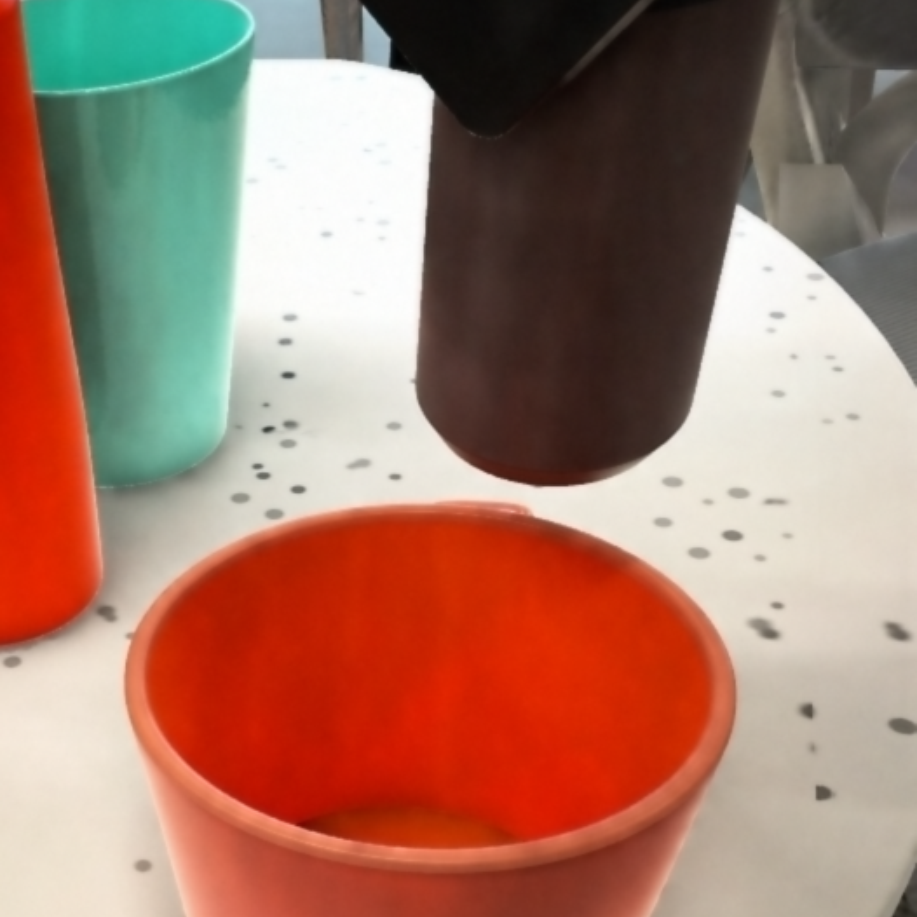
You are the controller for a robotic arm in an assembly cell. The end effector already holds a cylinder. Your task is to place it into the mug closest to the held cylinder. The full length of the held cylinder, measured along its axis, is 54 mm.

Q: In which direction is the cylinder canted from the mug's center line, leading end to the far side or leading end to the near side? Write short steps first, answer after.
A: If it were straight, the cylinder would be seen about 61° from end-on
It's seen about 52° from end-on
Its back end leans 61 - 52 = 9° to the near side, so its leading end points to the far side
Final answer: far side

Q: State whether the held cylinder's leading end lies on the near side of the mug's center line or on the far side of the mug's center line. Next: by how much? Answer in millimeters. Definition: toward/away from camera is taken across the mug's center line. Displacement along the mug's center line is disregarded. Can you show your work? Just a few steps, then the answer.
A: Leading end at (547, 415), mug at (417, 660)
Gap along the axis ≈ 11.9 mm
Pushed straight in, it lands at (536, 510)
Its miss has a component of 157.6 px to the far side
Scale that way ≈ 5.54 px/mm
Offset = 157.6 / 5.54 = 28.4 mm
Final answer: far side, 28.4 mm

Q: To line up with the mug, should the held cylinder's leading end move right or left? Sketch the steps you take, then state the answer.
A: Leading end at (547, 415), mug at (417, 660)
Gap along the axis ≈ 11.9 mm
Pushed straight in, it lands at (536, 510)
Its miss has a component of 102.7 px right
Scale that way ≈ 9.97 px/mm
Offset = 102.7 / 9.97 = 10.3 mm
Final answer: left

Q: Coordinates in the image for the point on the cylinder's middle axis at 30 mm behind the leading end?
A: (584, 154)

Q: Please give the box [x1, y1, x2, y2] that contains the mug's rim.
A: [145, 512, 710, 851]

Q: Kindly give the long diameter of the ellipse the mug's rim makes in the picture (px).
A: 564 px

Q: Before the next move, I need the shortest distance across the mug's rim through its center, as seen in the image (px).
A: 338 px

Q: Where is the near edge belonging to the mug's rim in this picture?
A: (391, 850)

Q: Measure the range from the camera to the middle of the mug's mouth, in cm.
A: 16.5 cm
